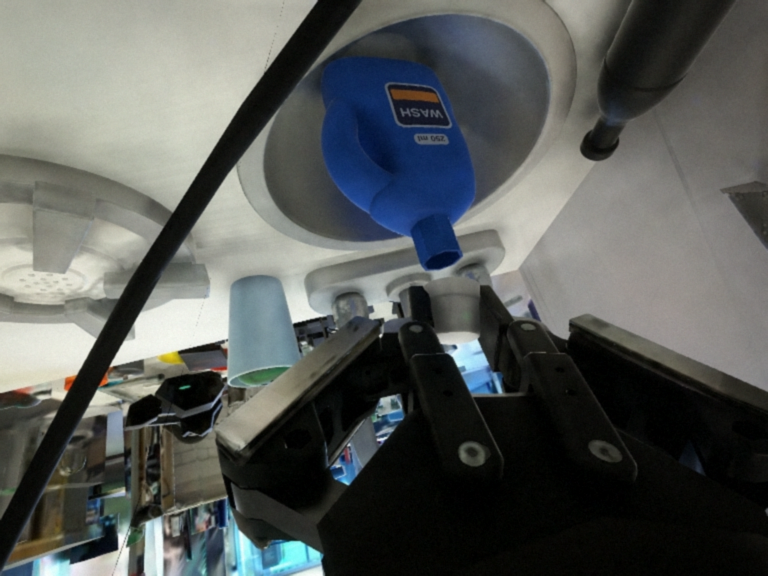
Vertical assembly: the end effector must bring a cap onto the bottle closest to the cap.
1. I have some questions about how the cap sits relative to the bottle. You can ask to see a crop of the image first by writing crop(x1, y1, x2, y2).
crop(380, 220, 520, 360)
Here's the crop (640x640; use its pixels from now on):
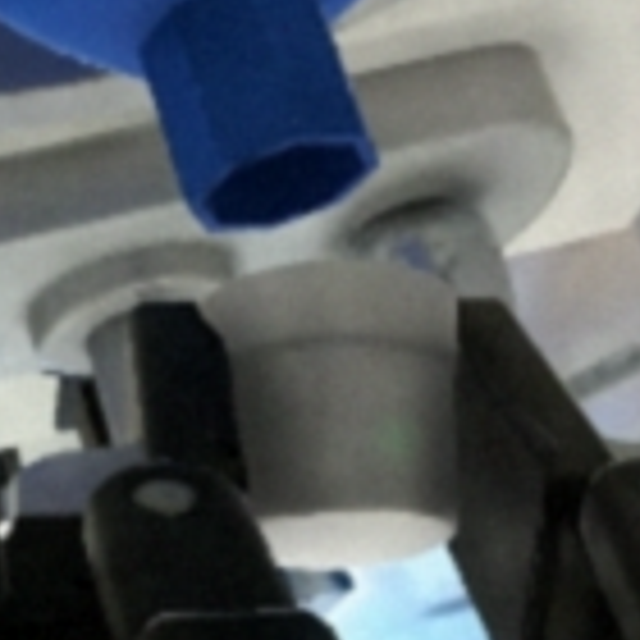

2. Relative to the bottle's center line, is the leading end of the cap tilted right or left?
Right

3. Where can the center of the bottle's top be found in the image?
(284, 186)

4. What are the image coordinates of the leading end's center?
(322, 312)

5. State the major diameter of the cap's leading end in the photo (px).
266

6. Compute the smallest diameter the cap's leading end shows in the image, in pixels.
101

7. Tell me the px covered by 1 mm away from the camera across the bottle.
4.1

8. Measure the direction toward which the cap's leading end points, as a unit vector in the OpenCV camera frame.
[0.00, -0.92, 0.39]

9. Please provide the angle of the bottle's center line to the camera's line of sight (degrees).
66

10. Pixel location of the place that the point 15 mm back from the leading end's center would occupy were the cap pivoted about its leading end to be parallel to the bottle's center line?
(372, 455)

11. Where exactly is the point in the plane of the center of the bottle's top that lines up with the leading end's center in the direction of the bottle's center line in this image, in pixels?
(278, 186)
